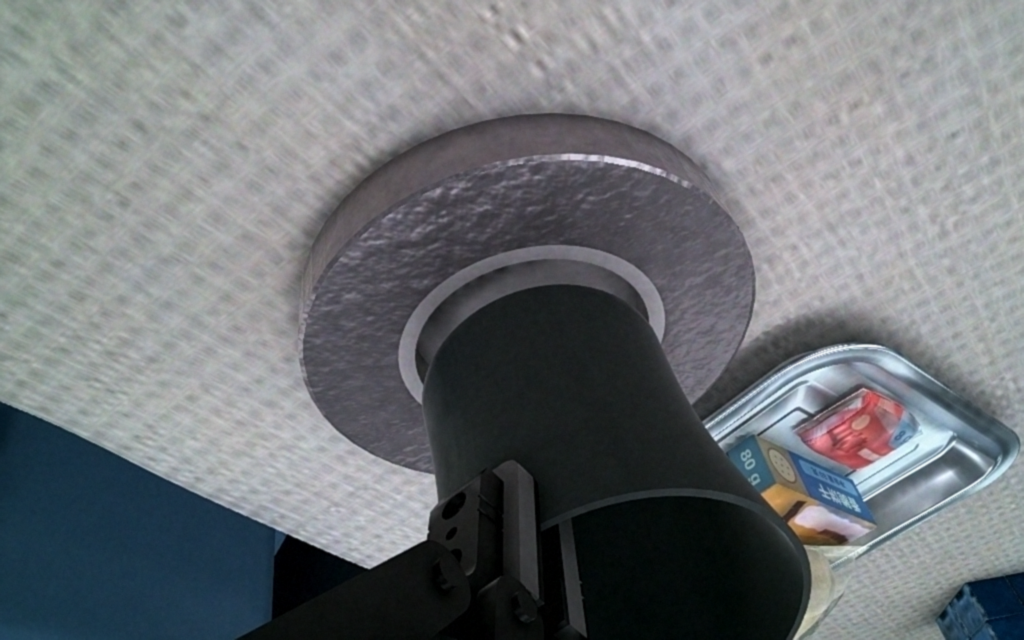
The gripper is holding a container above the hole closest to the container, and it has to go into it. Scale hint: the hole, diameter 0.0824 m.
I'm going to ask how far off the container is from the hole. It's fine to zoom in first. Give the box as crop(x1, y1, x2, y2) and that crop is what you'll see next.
crop(290, 60, 860, 630)
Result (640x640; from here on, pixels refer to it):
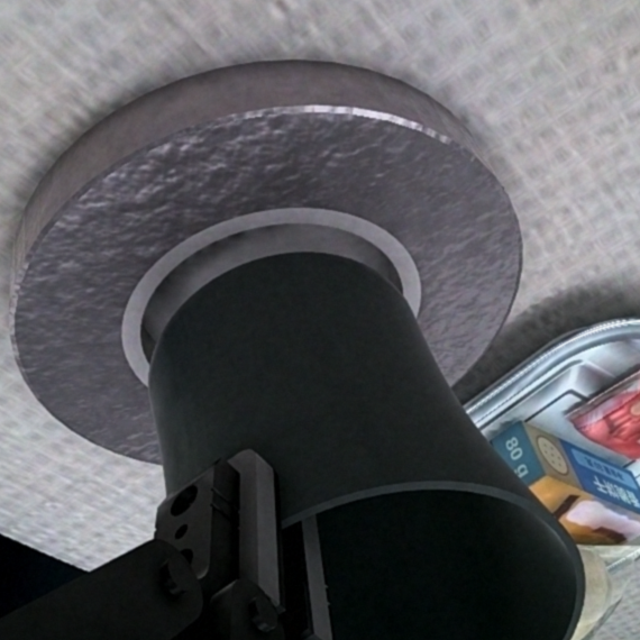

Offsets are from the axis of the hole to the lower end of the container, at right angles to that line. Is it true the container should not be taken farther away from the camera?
No

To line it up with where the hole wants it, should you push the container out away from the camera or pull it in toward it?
Push out

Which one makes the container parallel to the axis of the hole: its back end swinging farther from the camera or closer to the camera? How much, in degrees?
13° farther

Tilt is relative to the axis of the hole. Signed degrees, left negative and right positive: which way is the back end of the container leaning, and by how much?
+4°

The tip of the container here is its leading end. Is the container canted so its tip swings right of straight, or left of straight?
Left
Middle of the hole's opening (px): [273, 324]
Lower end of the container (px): [285, 369]
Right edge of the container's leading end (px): [415, 331]
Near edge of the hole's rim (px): [250, 229]
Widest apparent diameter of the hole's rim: 267 px
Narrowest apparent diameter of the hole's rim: 177 px
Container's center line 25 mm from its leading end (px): [306, 423]
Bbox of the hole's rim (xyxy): [140, 223, 402, 407]
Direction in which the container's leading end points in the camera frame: [-0.19, -0.51, 0.84]
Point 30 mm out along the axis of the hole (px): [292, 400]
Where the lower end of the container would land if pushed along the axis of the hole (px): [273, 321]
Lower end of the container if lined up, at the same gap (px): [285, 372]
